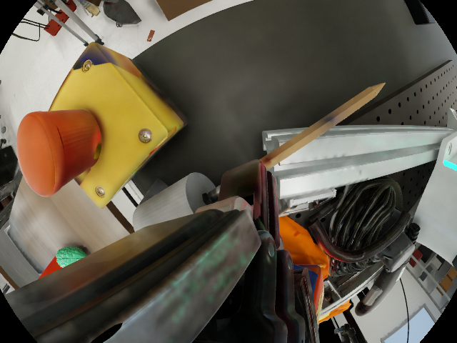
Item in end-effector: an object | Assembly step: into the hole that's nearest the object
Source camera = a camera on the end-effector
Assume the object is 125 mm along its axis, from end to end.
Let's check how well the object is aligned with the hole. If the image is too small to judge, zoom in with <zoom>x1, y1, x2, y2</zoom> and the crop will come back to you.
<zoom>150, 160, 250, 260</zoom>
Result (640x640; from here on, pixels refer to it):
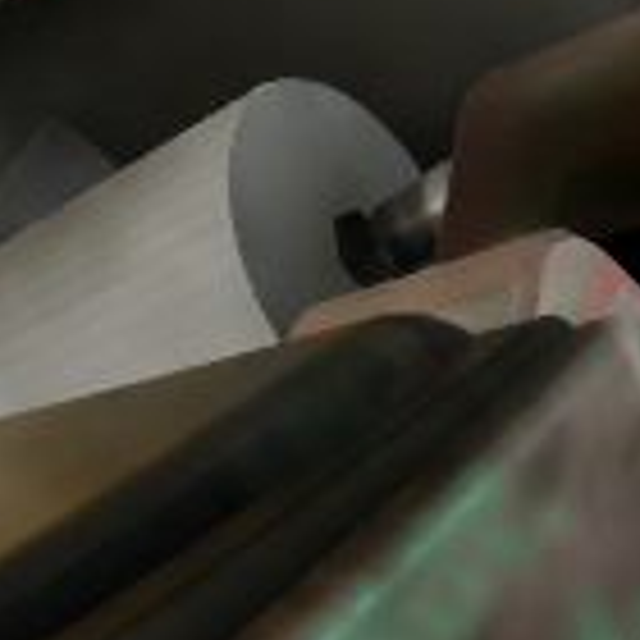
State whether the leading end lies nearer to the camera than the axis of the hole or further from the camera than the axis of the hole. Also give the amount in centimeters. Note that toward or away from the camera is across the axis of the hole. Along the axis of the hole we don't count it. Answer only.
0.19 cm further
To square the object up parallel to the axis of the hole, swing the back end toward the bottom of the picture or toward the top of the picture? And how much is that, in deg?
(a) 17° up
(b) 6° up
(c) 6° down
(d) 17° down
c
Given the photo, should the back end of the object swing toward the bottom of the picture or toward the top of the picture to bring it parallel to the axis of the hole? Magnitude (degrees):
6° down
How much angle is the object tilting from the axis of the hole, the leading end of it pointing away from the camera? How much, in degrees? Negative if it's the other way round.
-8
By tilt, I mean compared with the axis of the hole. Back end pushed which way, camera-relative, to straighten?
Toward the camera.
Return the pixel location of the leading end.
(390, 243)
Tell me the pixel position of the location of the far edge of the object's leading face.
(404, 237)
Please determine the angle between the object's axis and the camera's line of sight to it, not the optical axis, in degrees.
67
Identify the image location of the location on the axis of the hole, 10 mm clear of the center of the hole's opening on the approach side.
(461, 206)
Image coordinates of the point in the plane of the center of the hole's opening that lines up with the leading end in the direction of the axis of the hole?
(376, 250)
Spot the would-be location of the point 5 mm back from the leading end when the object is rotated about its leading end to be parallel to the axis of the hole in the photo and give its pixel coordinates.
(437, 221)
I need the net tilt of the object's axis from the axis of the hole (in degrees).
10
